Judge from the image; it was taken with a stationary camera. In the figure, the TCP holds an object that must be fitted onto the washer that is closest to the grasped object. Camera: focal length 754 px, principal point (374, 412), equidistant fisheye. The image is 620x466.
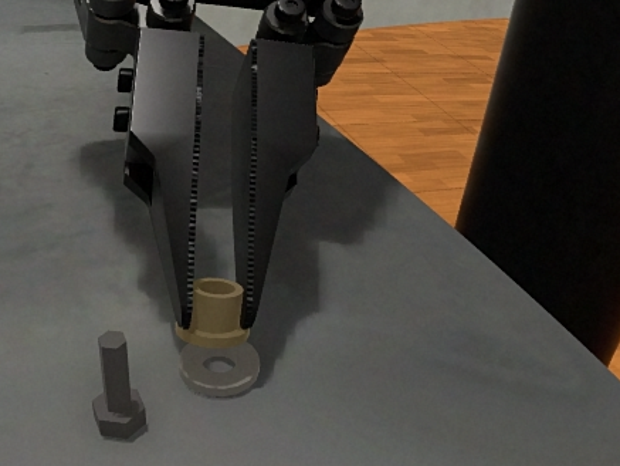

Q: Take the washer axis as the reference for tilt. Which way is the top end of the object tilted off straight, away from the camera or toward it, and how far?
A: Away from the camera, 15.2 degrees
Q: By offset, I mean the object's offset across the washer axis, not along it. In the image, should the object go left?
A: No
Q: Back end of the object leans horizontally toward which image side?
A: Right
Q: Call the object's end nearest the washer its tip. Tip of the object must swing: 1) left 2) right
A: 2
